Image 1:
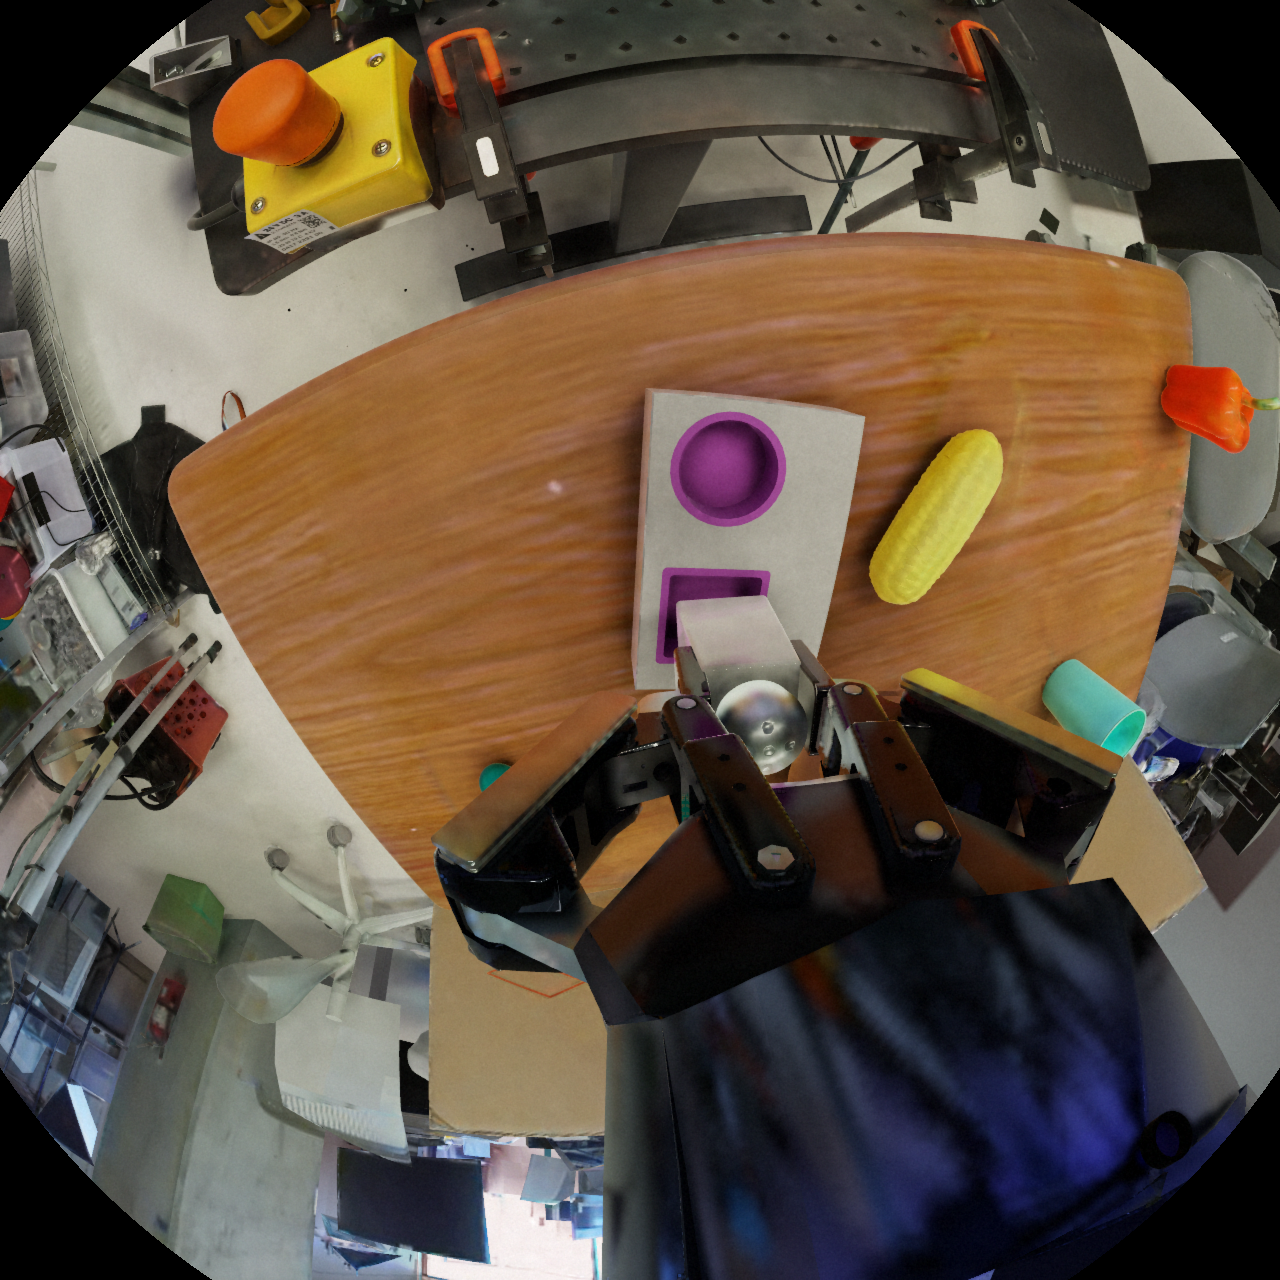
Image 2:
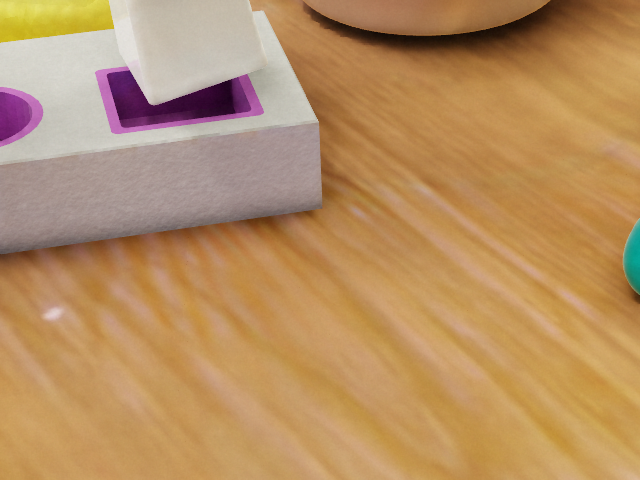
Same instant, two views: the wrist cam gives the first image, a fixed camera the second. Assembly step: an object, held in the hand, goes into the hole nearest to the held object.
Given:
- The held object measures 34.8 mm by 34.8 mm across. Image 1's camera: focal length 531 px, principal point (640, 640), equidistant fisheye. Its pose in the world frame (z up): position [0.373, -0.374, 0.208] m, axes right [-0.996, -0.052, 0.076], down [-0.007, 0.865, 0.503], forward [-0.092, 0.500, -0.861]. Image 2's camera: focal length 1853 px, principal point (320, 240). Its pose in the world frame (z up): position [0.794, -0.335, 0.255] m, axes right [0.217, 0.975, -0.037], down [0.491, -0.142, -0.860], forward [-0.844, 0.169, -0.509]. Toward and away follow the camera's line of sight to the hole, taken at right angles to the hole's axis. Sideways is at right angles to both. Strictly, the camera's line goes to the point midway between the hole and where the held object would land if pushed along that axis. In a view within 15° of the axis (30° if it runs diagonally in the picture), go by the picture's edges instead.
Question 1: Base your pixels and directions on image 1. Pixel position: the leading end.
(722, 640)
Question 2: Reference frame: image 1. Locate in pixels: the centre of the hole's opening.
(712, 618)
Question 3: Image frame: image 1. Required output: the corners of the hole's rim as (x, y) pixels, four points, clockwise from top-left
(670, 574), (762, 577), (749, 657), (663, 657)
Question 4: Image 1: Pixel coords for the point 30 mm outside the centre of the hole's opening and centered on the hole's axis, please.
(728, 659)
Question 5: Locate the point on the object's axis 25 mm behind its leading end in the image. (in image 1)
(733, 666)
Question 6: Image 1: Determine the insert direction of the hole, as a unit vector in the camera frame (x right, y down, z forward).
[-0.08, -0.50, 0.86]
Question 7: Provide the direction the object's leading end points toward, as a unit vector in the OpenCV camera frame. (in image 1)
[-0.01, -0.36, 0.93]
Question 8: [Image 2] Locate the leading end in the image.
(193, 59)
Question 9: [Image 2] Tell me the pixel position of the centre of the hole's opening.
(177, 91)
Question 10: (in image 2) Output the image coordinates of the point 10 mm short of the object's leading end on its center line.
(185, 29)
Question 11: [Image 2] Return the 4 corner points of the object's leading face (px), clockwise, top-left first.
(119, 52), (232, 14), (270, 67), (151, 108)
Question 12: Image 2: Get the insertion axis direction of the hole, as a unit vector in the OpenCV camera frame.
[0.04, 0.86, 0.51]
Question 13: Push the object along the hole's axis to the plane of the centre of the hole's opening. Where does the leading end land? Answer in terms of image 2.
(195, 84)
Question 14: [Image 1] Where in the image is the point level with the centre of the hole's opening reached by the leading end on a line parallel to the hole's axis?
(718, 630)
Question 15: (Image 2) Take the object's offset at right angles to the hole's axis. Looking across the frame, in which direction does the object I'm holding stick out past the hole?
To the right.
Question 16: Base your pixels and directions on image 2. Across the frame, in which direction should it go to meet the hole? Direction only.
left
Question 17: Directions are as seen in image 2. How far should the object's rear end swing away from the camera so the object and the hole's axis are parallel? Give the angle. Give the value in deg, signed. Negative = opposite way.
+5
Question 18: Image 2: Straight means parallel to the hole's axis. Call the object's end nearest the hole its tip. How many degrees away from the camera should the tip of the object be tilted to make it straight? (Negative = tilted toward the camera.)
-5°
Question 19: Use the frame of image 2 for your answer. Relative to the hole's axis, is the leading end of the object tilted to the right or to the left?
Right
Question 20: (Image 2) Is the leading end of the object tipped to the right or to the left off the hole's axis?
Right
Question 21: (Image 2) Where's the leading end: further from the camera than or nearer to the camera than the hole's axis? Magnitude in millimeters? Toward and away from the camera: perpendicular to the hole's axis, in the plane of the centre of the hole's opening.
4.0 mm further
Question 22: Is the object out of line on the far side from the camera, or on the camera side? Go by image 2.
On the far side from the camera, 4.0 mm.
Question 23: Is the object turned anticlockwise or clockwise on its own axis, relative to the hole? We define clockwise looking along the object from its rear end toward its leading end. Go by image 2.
Anticlockwise
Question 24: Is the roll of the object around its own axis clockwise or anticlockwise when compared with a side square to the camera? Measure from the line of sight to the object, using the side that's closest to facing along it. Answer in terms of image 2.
Anticlockwise
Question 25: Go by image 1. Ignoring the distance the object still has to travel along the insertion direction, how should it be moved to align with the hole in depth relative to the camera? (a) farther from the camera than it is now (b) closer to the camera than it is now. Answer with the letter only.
b
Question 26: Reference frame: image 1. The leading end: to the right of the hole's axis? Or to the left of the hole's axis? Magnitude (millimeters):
0.5 mm right
